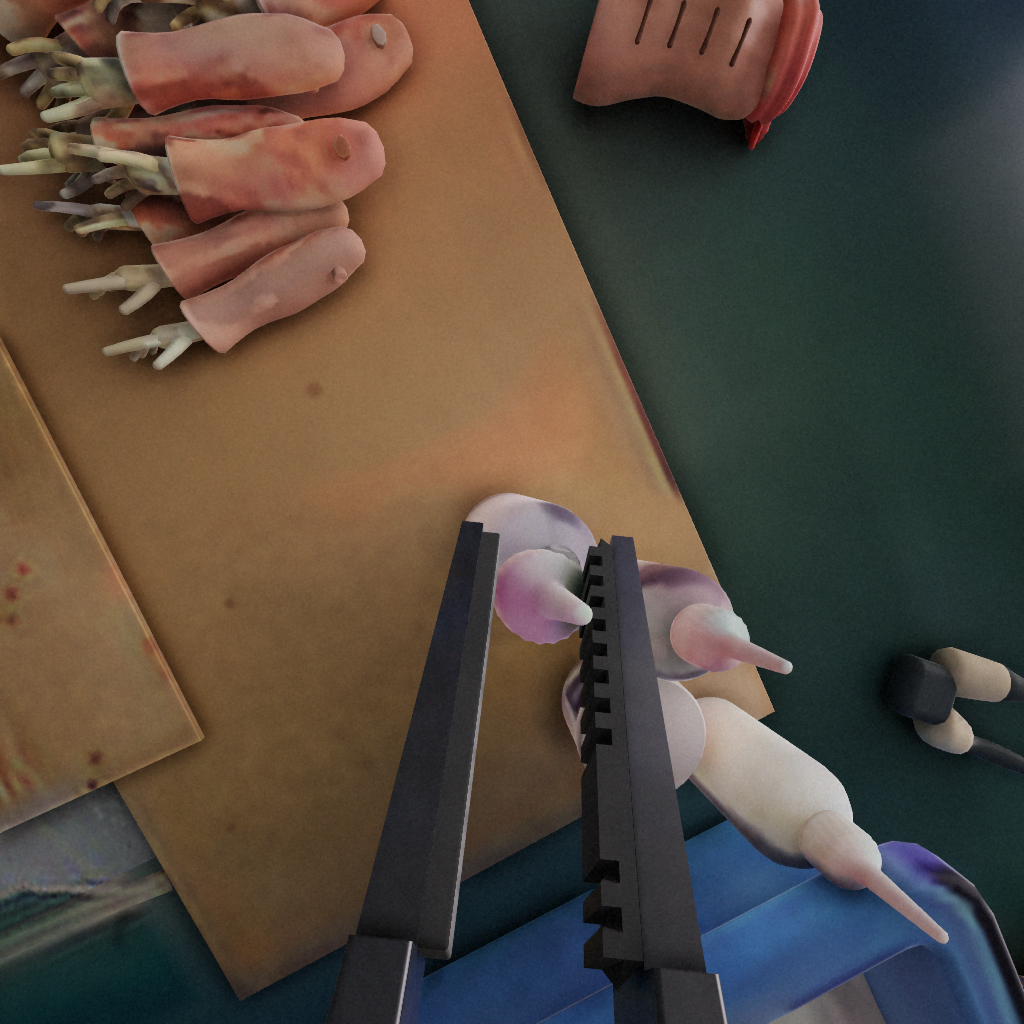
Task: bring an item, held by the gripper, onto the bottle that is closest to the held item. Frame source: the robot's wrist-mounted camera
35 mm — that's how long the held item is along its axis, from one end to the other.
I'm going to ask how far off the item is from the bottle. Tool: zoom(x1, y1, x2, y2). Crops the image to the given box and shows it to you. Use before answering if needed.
zoom(390, 520, 610, 740)
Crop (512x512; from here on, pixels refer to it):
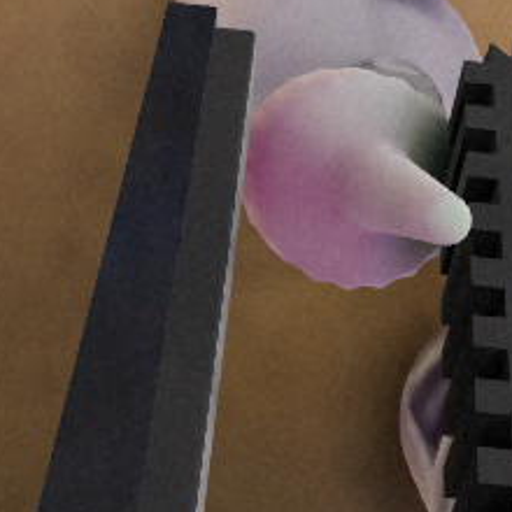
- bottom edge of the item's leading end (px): [336, 270]
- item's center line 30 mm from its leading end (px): [419, 207]
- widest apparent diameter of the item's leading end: 204 px
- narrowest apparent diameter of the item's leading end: 196 px
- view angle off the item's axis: 11 degrees
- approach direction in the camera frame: [-0.10, -0.06, 0.99]
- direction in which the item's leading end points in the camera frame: [-0.13, 0.07, 0.99]
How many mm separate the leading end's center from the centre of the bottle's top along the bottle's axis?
Hard to tell from nearly end-on: probably 23 to 38 mm. A side view would settle it.
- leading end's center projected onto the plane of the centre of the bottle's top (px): [296, 111]
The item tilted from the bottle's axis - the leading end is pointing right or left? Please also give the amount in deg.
left, 1 degree
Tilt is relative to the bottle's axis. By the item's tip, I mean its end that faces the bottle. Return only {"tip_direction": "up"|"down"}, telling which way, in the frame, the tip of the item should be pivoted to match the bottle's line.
{"tip_direction": "up"}
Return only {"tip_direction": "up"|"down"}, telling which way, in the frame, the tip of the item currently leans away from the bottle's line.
{"tip_direction": "down"}
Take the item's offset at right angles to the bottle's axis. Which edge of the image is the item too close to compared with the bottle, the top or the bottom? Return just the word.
top
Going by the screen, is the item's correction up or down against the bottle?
The correction is down on the screen.
